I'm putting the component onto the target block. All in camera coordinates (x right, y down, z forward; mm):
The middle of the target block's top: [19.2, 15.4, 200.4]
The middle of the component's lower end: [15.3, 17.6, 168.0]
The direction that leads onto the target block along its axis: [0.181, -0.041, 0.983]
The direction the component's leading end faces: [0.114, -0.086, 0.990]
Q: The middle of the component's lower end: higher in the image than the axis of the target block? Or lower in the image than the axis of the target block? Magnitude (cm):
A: Lower, 0.08 cm
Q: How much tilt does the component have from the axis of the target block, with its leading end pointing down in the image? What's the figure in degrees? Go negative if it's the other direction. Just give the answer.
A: -3
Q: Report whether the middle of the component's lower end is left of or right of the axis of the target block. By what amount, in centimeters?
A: Right, 0.20 cm
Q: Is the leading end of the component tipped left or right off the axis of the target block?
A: Left
